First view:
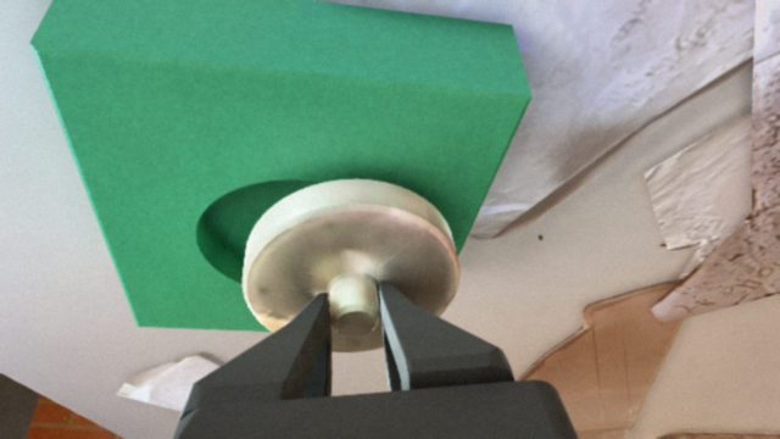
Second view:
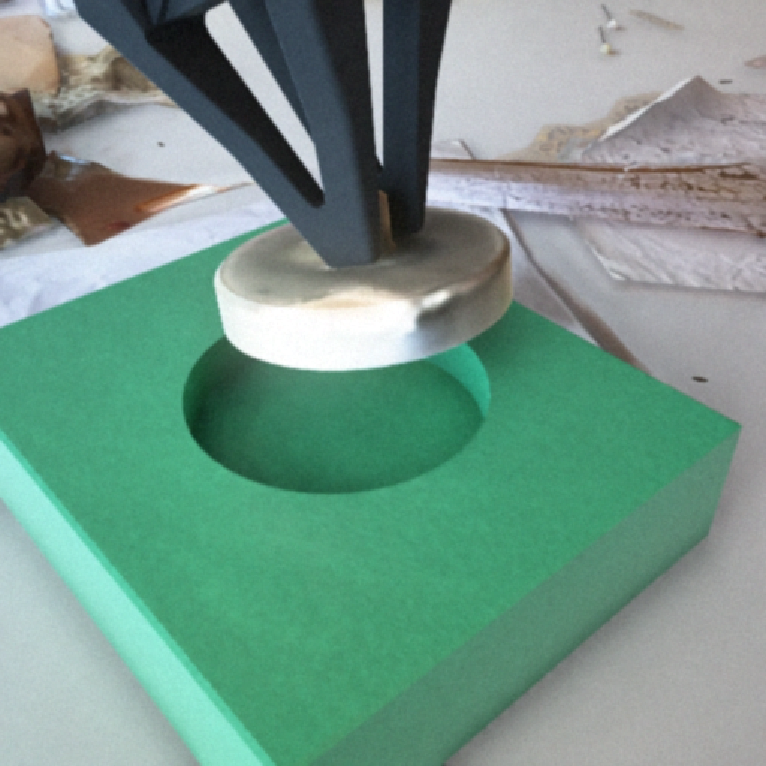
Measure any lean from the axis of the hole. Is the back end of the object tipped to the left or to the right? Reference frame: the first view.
right
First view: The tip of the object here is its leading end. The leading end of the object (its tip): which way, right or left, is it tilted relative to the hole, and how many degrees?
Left, 2.2°
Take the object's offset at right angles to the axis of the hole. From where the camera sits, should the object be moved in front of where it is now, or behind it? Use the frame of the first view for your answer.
behind
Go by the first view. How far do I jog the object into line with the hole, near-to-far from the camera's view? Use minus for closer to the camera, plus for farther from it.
+7.9 mm
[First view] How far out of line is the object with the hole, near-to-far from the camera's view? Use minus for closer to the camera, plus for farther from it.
-7.9 mm
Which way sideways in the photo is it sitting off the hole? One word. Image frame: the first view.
right
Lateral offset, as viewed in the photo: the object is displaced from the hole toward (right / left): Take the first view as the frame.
Right
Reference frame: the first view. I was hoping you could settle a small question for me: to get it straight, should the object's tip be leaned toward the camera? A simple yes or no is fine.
Yes
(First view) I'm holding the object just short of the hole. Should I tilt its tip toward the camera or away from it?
Toward the camera.
